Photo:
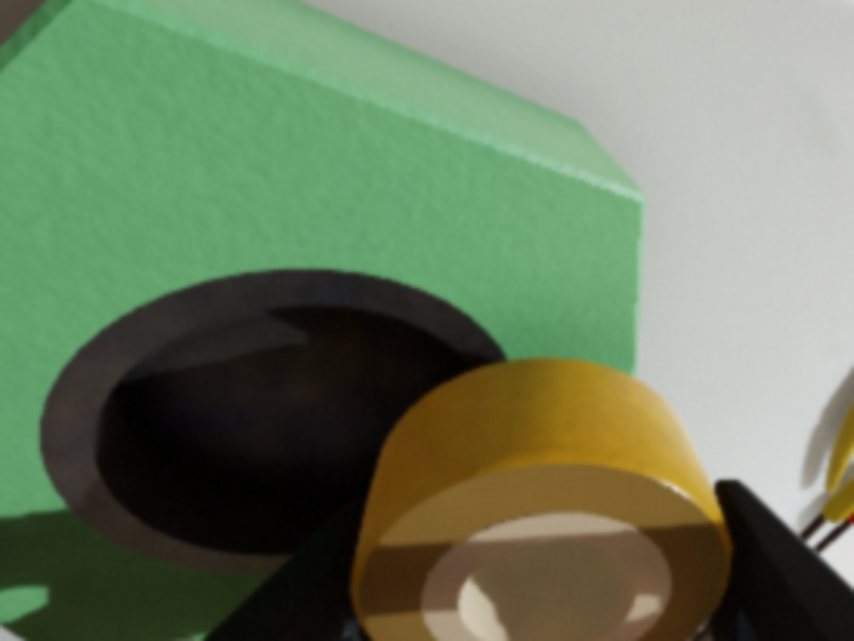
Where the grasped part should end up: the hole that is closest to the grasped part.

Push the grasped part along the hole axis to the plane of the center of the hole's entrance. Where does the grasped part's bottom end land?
(521, 437)
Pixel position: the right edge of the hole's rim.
(488, 407)
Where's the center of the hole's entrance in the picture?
(316, 449)
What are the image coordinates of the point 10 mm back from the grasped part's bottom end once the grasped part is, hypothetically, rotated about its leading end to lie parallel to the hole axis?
(563, 545)
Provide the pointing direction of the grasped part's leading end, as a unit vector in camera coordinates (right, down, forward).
[-0.11, -0.55, 0.83]
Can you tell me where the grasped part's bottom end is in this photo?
(539, 483)
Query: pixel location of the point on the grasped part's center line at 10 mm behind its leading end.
(544, 541)
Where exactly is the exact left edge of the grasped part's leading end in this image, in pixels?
(380, 501)
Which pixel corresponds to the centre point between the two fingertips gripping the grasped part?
(546, 520)
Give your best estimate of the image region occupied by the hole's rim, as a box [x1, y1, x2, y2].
[95, 304, 488, 555]
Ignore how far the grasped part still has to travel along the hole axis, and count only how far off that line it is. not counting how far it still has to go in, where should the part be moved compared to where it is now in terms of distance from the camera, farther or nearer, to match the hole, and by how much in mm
nearer, 7.9 mm
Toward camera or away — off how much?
7.9 mm away from the camera.
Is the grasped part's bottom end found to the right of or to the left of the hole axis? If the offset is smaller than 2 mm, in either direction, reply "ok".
right
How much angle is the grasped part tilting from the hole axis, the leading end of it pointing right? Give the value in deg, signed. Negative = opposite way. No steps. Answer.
13.5
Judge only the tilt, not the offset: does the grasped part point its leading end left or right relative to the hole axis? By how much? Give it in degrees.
13.5 deg right
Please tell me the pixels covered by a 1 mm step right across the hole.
8.5
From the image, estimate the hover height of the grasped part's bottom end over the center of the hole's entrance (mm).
8.7
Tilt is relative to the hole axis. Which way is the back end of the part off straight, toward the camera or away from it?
Toward the camera, by 9.7°.
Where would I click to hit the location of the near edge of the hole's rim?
(256, 309)
